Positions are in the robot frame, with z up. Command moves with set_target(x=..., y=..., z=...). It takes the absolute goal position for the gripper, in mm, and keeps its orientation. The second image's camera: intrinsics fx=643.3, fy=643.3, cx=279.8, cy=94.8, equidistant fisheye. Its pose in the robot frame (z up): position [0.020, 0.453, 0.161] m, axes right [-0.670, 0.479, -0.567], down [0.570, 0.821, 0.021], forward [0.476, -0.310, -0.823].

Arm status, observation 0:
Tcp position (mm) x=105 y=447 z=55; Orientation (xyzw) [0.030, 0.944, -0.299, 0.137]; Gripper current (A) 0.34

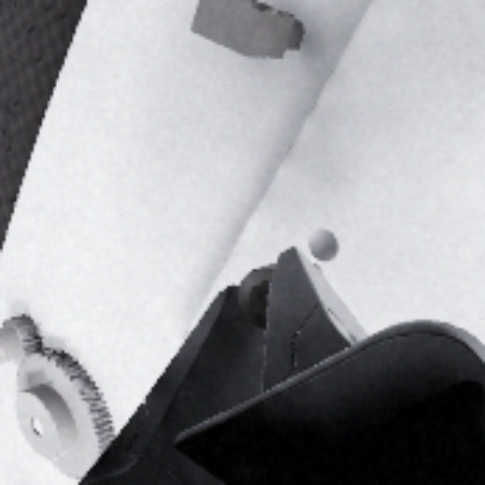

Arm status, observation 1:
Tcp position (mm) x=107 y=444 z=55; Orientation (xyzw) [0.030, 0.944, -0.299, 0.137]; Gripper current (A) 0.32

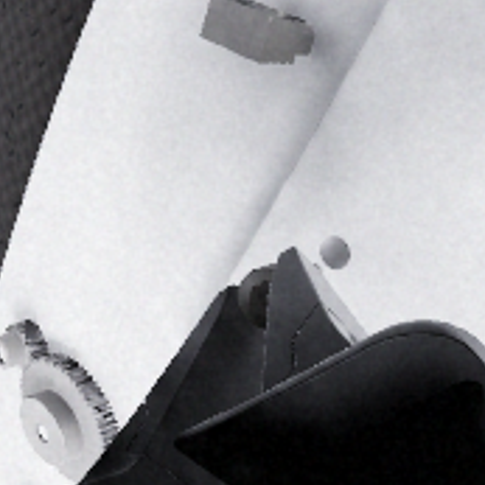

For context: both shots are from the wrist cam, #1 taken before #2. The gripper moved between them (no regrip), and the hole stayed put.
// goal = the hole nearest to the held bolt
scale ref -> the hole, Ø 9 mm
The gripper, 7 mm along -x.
set_target(x=100, y=444, z=55)
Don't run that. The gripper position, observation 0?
x=105 y=447 z=55
